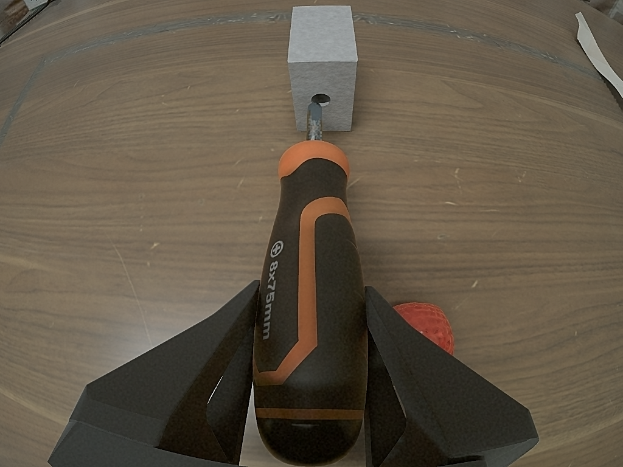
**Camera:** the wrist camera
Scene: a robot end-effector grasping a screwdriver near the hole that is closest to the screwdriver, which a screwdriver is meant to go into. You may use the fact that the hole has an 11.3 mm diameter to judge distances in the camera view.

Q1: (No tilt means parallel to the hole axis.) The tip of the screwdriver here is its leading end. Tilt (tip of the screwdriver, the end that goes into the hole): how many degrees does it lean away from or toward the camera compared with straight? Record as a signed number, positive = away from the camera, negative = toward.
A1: 16°

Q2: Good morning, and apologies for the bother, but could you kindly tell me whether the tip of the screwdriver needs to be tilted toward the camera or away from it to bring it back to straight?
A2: Toward

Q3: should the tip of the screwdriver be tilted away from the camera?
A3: no

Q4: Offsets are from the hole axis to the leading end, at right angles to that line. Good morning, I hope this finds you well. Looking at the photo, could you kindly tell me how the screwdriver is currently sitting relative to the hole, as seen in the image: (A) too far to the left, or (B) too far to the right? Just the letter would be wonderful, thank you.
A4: A

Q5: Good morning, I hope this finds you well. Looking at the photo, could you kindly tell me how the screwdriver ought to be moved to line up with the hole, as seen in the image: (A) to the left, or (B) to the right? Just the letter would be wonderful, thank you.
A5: B
